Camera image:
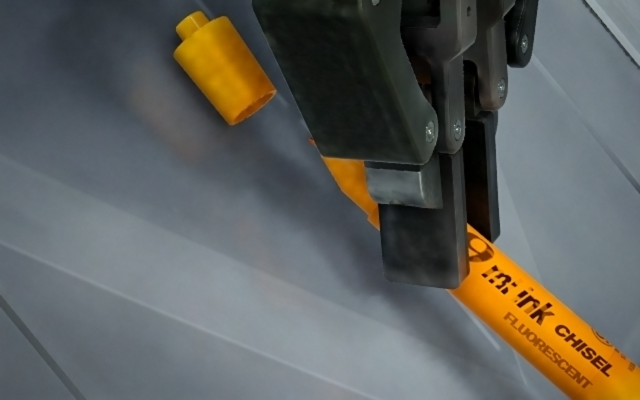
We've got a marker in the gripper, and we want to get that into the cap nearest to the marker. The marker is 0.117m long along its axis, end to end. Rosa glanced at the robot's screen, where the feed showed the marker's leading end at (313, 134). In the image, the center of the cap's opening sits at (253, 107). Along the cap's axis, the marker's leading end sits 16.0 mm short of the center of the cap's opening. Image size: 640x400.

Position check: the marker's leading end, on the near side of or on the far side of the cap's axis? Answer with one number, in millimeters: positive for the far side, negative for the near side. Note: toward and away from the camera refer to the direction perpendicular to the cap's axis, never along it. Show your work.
Leading end at (313, 134), cap at (253, 107)
Gap along the axis ≈ 16.0 mm
Pushed straight in, it lands at (278, 88)
Its miss has a component of 0.9 px to the near side
Scale that way ≈ 0.59 px/mm
Offset = 0.9 / 0.59 = 1.5 mm
So: -1.5
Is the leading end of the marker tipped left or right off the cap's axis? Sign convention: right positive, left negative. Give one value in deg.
-12
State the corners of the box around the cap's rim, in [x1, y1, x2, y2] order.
[233, 92, 273, 123]
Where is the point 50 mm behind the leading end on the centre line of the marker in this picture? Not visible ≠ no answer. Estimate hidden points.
(453, 256)
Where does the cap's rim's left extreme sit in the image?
(233, 123)
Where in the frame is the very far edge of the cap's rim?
(255, 111)
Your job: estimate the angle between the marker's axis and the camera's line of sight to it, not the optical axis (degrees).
83°
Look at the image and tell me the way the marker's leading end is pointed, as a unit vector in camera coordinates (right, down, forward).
[-0.75, -0.65, 0.09]
